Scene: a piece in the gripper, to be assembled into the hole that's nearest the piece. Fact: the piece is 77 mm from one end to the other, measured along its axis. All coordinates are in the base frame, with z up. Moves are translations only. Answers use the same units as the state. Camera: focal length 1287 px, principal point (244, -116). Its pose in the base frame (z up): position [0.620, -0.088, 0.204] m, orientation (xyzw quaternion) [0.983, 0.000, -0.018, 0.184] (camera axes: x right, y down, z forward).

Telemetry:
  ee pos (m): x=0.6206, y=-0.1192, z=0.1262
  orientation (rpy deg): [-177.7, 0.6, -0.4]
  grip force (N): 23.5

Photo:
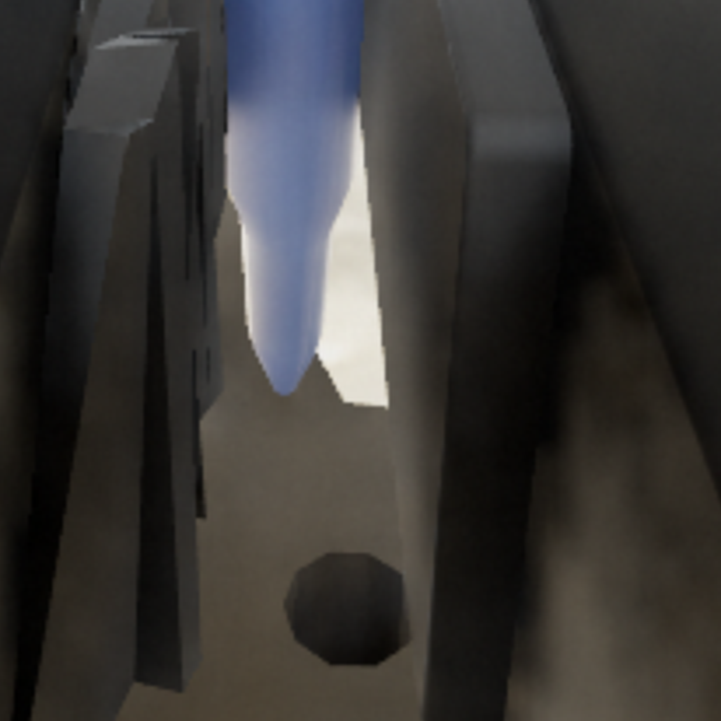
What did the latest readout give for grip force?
23.5 N
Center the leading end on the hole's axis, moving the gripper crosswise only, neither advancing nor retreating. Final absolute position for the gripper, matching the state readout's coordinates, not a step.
x=0.6265, y=-0.1192, z=0.1293
